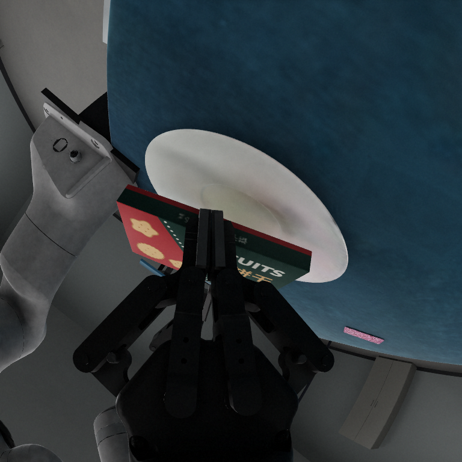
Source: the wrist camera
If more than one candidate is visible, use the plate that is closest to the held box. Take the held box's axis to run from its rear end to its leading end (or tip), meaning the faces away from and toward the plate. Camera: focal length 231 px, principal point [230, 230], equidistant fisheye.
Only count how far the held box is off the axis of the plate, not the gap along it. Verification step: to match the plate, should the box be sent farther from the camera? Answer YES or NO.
YES

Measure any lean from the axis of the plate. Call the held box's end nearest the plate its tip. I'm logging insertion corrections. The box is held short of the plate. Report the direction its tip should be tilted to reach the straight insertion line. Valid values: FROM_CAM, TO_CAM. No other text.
TO_CAM

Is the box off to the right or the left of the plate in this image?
The left

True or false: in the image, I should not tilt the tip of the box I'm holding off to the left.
True

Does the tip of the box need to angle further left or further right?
Further right
